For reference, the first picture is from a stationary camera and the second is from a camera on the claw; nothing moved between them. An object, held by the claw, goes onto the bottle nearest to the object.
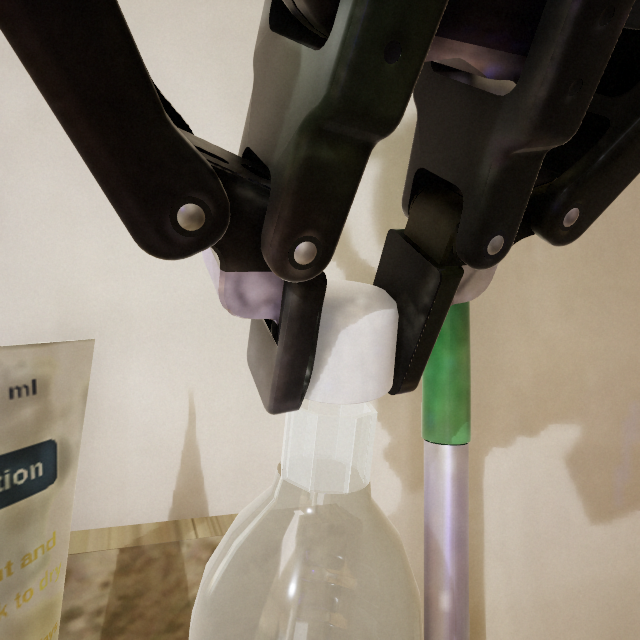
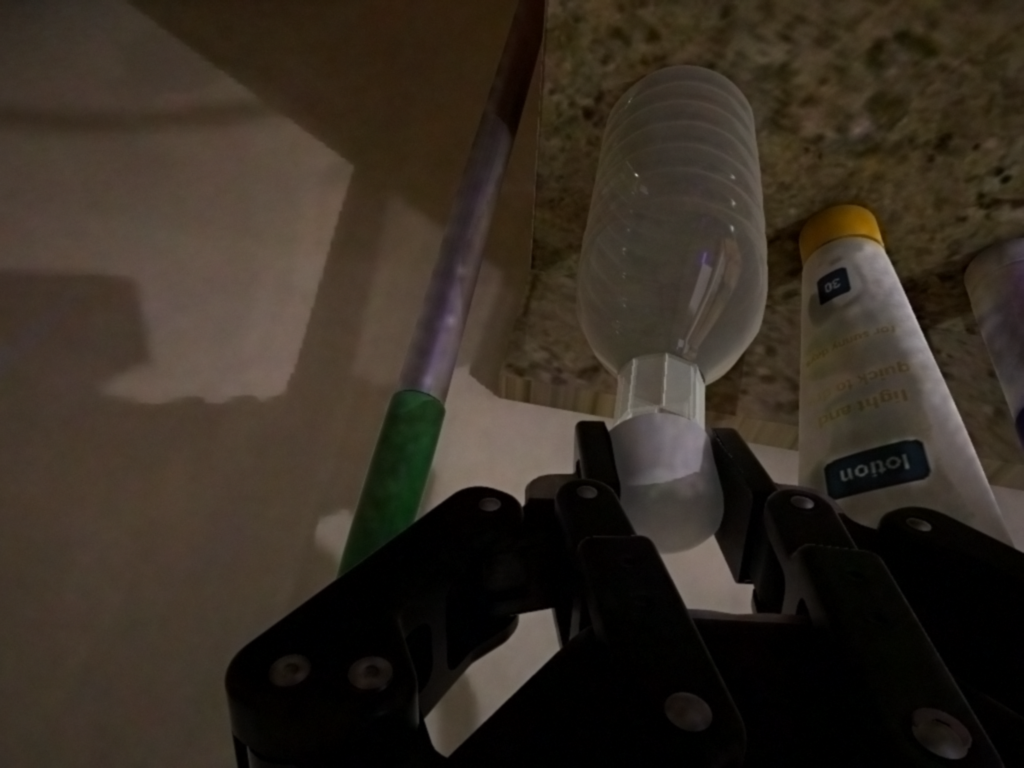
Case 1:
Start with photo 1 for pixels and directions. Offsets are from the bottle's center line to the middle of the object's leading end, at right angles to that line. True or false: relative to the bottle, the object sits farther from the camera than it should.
True
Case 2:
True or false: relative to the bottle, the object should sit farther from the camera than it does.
False
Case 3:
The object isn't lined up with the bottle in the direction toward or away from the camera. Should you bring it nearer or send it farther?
Nearer
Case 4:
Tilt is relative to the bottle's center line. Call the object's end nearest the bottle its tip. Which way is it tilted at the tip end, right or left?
right
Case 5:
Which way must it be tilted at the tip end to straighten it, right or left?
left
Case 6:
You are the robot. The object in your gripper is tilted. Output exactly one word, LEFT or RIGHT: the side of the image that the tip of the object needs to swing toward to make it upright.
LEFT
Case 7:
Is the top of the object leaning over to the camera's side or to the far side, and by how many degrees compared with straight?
To the camera's side, 13 degrees.
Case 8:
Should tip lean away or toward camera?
toward
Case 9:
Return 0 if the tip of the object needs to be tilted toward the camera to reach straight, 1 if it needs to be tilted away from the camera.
0
